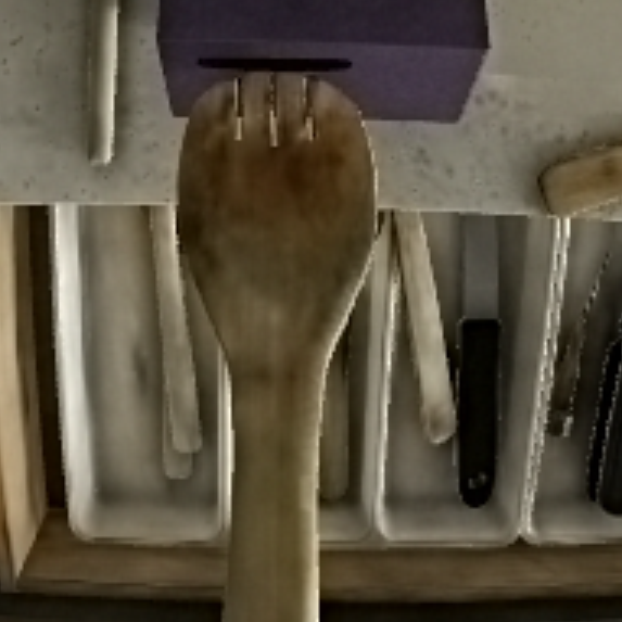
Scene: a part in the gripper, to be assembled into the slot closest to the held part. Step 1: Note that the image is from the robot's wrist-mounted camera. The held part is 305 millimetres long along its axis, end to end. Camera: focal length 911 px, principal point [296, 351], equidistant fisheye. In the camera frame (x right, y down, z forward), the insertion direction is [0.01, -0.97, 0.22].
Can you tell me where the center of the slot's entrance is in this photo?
[274, 64]
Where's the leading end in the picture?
[274, 73]
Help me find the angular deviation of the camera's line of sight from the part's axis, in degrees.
41 degrees
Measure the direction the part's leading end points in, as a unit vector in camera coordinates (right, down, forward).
[-0.01, -0.85, 0.52]
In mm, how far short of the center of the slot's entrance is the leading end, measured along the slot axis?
3.2 mm
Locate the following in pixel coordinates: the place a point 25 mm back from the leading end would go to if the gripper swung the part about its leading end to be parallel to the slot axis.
[272, 146]
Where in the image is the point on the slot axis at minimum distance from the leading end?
[274, 73]
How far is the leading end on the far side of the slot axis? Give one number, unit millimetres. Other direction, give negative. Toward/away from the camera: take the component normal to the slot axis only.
-0.2
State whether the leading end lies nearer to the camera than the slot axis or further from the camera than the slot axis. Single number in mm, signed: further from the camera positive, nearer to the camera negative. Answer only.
-0.2
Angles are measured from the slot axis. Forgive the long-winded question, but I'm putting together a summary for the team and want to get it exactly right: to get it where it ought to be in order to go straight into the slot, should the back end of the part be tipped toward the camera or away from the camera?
Away
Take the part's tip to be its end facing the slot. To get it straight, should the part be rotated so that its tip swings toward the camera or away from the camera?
Toward the camera
